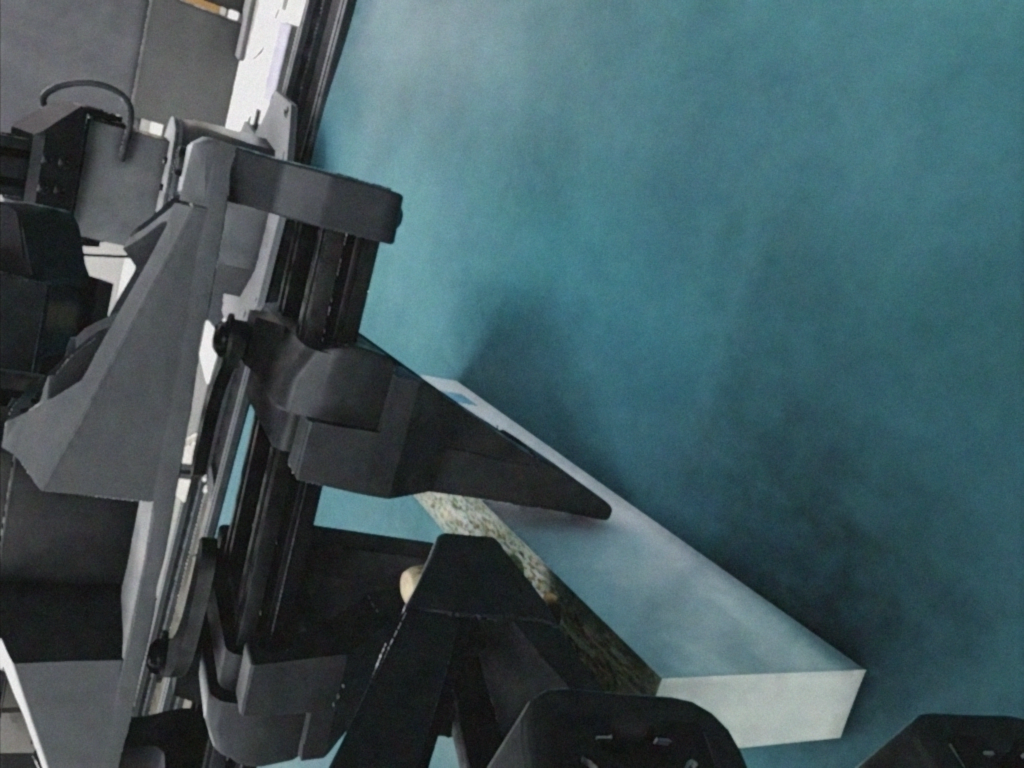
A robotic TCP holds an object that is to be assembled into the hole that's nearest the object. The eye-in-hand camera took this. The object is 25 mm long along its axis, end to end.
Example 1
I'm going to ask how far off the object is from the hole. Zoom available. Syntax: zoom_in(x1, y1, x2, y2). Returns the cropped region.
zoom_in(340, 430, 610, 700)
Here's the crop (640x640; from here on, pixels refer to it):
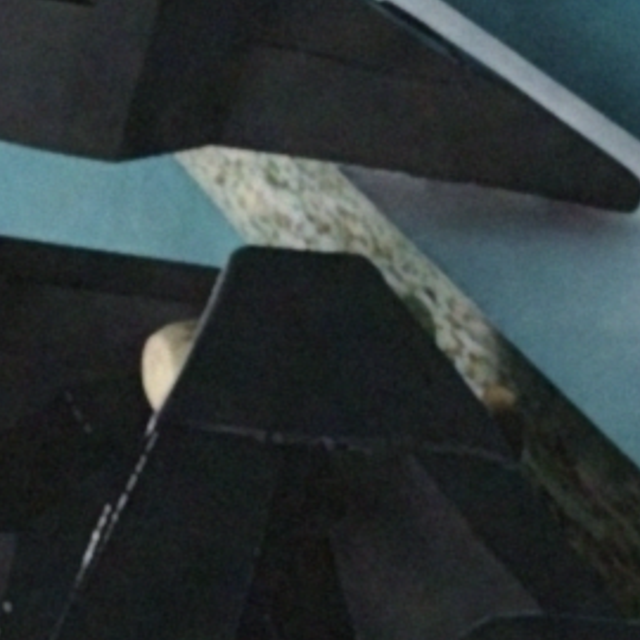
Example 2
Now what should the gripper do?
Tilt the object's tail end 9.8 degrees toward the top of the picture, pivoting on its leading end. Shift the object 0.0082 m toward the bottom of the picture. Then slide it straight in.
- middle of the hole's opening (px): [497, 431]
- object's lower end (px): [420, 331]
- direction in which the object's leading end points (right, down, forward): [0.86, -0.02, 0.51]
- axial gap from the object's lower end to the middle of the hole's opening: 0.0082 m
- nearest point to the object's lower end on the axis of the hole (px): [417, 430]
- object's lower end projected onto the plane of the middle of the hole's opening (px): [499, 335]
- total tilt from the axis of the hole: 9.8 degrees
